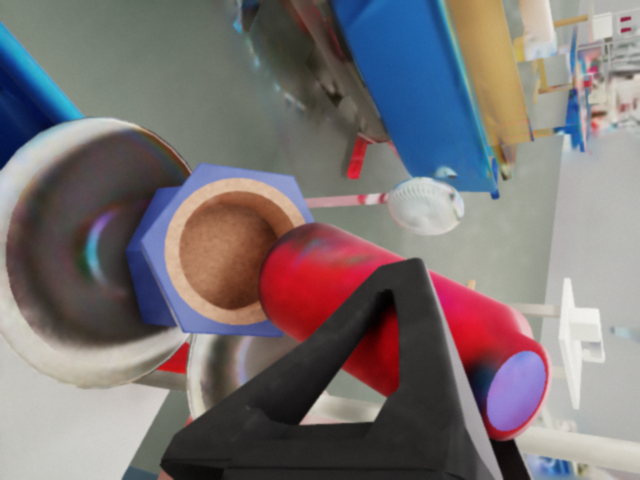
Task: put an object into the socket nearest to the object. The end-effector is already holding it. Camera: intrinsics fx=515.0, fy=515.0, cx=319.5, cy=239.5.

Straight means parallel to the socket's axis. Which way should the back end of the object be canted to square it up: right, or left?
It should be canted left.
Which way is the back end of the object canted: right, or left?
It's canted right.
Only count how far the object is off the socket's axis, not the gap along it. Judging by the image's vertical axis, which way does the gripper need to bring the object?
Up
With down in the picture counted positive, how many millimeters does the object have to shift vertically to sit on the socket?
-11.7 mm
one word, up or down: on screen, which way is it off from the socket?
down
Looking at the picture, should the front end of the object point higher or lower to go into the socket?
lower
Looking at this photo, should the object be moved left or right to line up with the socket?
It should be moved left.
